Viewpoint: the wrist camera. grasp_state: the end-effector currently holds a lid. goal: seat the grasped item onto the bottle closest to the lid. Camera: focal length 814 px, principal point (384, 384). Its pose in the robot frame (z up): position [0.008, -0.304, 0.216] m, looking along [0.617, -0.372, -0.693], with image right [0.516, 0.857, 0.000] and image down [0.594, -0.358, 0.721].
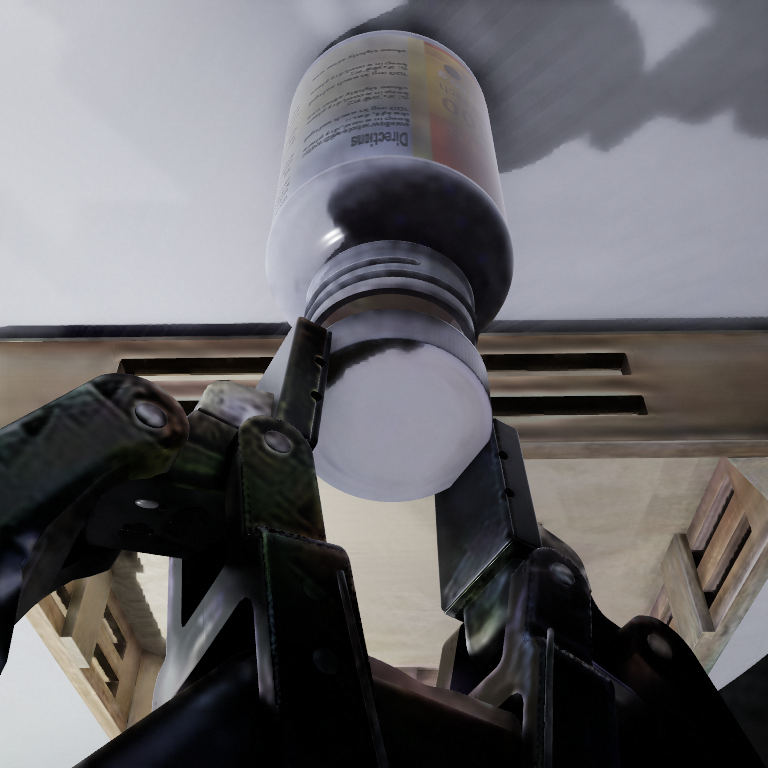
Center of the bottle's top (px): (390, 353)
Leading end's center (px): (391, 394)
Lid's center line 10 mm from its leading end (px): (391, 422)
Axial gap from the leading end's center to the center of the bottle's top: 6.1 mm
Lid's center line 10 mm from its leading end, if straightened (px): (391, 431)
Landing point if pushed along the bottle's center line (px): (391, 372)
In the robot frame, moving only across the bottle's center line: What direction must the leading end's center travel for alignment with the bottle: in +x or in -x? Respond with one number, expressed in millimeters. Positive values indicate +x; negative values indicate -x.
-5.0
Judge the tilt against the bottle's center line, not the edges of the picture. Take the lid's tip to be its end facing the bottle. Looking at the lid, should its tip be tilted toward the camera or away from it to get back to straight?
toward
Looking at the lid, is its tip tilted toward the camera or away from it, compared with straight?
away
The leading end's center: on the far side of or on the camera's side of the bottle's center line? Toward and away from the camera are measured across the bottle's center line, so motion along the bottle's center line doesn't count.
Far side
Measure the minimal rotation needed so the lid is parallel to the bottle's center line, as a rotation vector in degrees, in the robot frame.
[6, 12, 0]
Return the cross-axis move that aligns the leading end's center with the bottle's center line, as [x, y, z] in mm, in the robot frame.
[-5.0, 2.8, 0.0]
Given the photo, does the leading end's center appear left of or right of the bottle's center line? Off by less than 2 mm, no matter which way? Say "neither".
neither
